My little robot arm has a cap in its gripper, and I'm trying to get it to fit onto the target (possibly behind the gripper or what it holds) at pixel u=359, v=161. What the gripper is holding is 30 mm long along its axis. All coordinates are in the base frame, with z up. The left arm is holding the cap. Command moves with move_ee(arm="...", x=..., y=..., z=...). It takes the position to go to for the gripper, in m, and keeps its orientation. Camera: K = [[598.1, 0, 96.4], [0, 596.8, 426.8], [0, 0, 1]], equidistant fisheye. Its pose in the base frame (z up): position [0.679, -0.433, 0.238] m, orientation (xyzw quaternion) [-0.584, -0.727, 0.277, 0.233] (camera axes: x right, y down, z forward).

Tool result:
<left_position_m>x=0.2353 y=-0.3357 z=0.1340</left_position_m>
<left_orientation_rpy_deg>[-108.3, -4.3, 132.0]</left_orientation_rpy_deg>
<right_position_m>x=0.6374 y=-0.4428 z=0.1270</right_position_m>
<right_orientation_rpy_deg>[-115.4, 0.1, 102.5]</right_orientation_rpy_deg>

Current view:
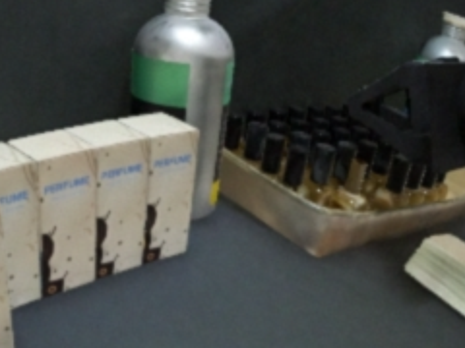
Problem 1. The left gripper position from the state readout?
x=0.2353 y=-0.3357 z=0.1340

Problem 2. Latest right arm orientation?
[-115.4, 0.1, 102.5]
